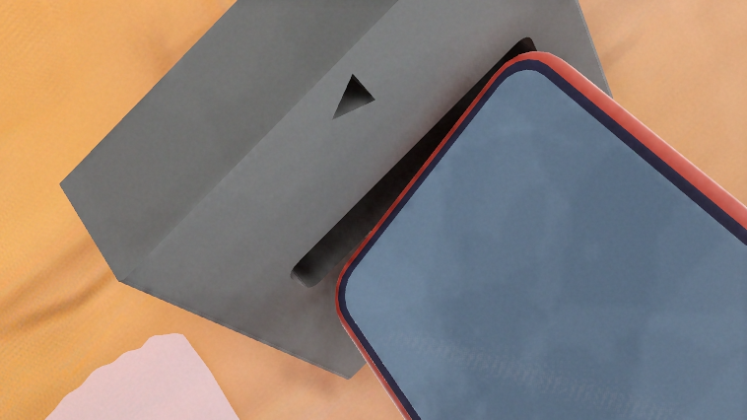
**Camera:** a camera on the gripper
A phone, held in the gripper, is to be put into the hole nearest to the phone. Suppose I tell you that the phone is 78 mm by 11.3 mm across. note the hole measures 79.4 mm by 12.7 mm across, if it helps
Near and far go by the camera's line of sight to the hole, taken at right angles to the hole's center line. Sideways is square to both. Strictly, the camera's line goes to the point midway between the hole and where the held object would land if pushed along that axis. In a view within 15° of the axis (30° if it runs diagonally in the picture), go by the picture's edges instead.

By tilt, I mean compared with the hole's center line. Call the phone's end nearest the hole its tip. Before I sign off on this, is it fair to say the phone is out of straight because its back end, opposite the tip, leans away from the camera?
No

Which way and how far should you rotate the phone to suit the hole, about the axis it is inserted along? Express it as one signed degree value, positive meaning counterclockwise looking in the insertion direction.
-16°

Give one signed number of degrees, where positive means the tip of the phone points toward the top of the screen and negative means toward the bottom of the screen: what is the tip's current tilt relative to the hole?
4

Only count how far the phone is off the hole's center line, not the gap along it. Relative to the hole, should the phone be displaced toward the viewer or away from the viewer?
Away from the viewer

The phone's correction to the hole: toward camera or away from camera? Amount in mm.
Away from camera, 2.0 mm.

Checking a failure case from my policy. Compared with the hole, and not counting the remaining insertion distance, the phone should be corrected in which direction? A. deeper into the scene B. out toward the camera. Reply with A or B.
A
